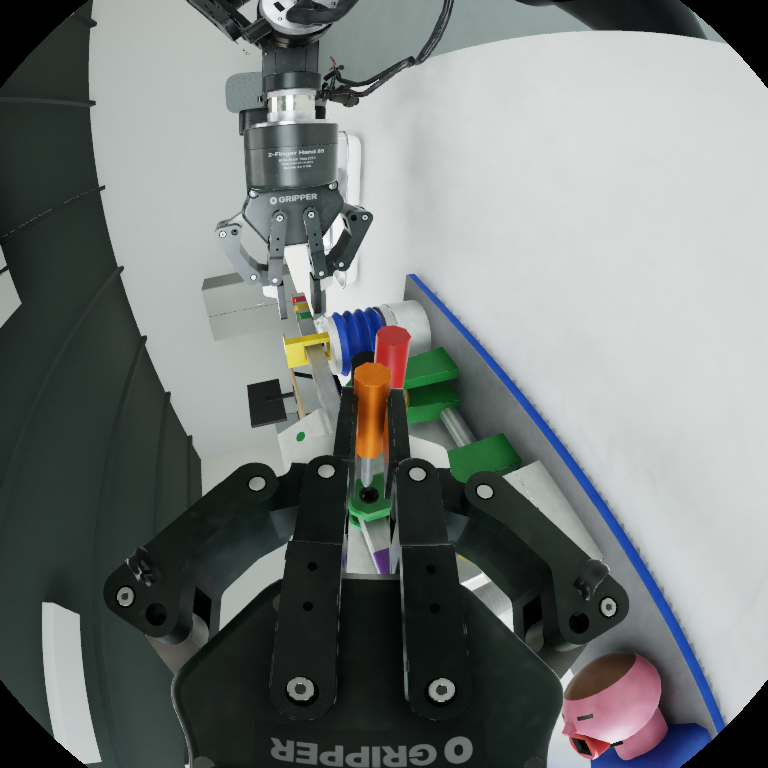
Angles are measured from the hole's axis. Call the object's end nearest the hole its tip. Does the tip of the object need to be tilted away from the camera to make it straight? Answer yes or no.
yes
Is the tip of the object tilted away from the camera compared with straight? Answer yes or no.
no
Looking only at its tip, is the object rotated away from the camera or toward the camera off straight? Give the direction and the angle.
Toward the camera, 3°
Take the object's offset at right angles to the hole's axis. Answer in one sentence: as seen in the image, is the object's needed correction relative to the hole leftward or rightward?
Its needed correction is rightward.
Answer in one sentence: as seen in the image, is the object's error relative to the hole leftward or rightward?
Its error is leftward.
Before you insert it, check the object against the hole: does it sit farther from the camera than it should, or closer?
Farther
